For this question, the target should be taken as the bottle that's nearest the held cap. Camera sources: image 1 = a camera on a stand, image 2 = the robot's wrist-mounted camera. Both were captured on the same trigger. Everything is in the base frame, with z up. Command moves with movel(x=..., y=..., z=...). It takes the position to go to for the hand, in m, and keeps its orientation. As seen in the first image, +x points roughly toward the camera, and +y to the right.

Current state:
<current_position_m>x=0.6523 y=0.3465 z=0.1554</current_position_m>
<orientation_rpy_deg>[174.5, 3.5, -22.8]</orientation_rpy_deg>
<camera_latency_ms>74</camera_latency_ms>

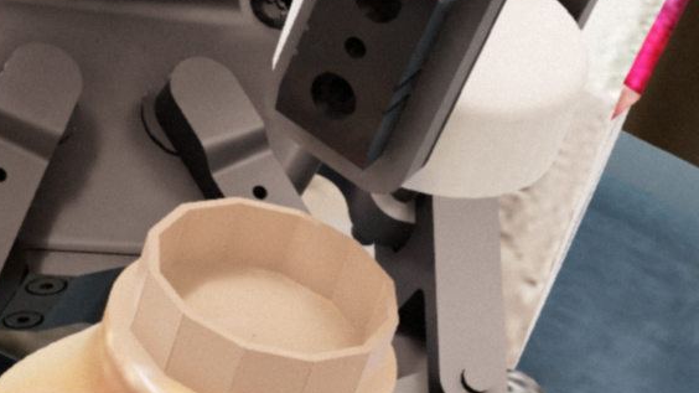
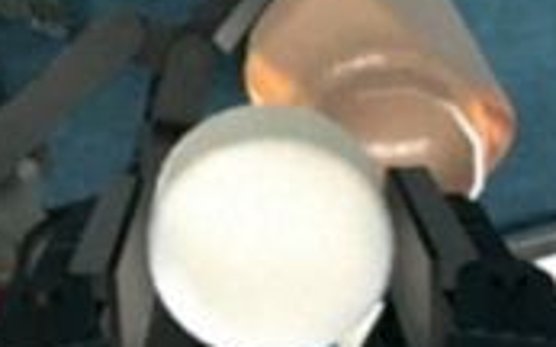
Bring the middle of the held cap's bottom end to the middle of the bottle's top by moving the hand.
movel(x=0.6735, y=0.3350, z=0.1357)
